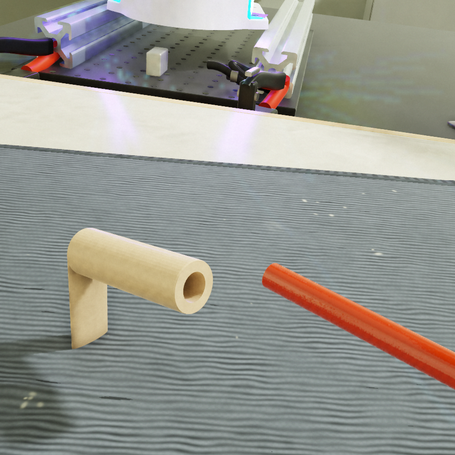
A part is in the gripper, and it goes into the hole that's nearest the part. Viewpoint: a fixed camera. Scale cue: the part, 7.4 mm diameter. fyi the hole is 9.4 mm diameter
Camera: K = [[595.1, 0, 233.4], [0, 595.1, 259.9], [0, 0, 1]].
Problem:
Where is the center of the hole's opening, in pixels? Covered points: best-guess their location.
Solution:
(194, 287)
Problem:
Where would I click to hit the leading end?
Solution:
(270, 275)
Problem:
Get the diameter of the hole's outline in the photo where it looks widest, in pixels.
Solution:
32 px
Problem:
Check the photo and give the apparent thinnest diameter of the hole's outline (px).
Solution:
21 px
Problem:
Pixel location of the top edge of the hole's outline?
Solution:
(199, 272)
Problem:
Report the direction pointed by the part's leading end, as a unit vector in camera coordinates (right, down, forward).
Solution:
[-0.72, -0.38, 0.58]
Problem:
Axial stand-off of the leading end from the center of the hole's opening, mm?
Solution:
21.8 mm
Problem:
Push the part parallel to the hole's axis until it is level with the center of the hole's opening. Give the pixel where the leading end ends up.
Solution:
(211, 258)
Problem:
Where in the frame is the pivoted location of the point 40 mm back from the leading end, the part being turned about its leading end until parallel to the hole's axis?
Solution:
(408, 315)
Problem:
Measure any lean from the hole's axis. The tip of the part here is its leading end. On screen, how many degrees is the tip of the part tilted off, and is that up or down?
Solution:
10°, up
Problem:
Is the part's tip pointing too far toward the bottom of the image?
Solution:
No
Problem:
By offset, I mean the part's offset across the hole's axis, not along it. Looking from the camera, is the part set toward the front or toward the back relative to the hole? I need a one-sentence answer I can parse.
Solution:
It is set toward the back.
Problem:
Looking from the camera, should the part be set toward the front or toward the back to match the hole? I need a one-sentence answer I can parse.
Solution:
It should be set toward the front.
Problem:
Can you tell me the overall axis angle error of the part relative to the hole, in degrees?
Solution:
10 degrees
